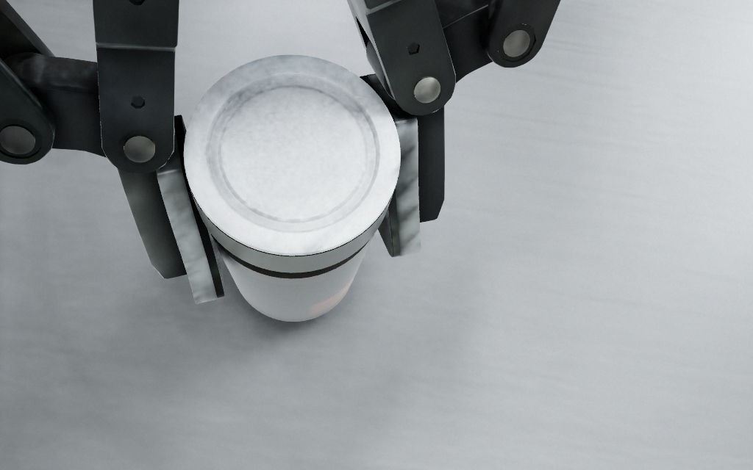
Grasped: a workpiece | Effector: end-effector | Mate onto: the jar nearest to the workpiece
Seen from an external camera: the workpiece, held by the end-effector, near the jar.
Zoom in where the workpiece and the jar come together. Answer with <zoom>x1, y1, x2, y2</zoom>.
<zoom>20, 0, 410, 390</zoom>
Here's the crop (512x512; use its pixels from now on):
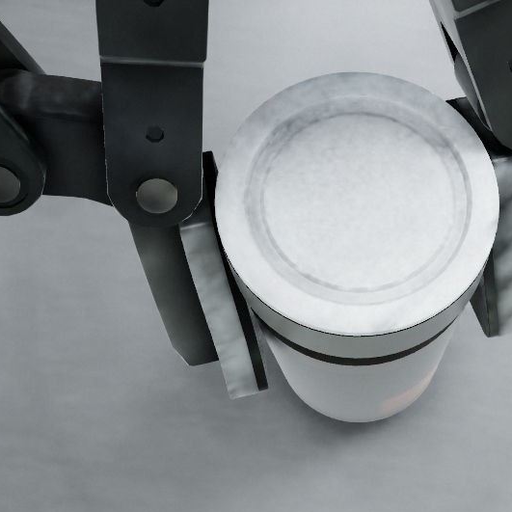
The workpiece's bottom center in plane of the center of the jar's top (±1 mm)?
no
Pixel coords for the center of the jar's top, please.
[357, 243]
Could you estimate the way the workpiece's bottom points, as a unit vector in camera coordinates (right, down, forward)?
[-0.11, 0.29, 0.95]
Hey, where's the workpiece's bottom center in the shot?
[358, 230]
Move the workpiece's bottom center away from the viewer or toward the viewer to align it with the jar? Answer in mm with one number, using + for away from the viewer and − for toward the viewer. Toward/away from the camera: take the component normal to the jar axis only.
0.4
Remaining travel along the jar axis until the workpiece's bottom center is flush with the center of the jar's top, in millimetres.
8.2 mm
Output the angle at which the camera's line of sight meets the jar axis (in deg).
16°
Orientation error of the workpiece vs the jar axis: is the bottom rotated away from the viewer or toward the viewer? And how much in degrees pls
toward, 5°
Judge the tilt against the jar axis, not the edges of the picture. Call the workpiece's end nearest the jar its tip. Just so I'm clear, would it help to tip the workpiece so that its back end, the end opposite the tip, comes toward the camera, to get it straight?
Yes
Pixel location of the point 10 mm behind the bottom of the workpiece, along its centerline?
[359, 205]
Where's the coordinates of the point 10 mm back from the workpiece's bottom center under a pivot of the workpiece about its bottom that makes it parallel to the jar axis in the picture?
[358, 210]
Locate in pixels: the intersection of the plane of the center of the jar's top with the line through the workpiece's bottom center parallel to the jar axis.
[359, 245]
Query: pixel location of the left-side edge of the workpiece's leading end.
[224, 231]
